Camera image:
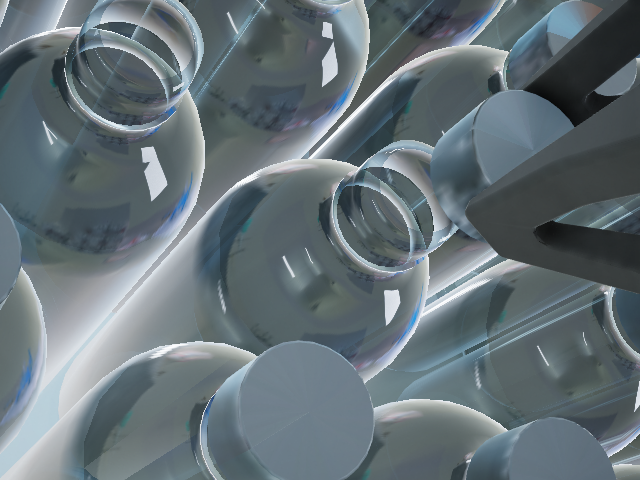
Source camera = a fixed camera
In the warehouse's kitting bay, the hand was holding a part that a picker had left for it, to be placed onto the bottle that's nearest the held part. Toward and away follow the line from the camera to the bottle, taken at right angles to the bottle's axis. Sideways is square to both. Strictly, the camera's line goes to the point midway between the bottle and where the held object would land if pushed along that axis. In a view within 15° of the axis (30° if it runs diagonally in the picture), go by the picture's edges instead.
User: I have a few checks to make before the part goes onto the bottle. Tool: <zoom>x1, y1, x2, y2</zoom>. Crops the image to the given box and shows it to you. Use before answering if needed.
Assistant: <zoom>350, 130, 620, 400</zoom>
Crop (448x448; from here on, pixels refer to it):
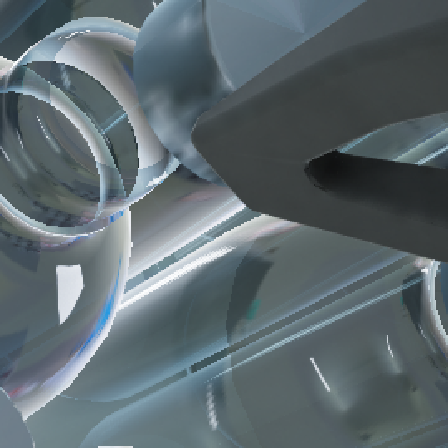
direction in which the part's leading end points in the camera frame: [-0.42, 0.35, 0.84]
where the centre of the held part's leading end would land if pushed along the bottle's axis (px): [177, 125]

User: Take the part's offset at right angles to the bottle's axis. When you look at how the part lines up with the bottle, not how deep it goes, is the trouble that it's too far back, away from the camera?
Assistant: Yes

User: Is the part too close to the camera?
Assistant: No.
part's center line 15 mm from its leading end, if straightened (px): [294, 40]
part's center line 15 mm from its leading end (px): [294, 40]
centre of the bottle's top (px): [115, 99]
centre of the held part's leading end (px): [227, 89]
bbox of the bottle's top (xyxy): [33, 15, 195, 186]
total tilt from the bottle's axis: 0 deg
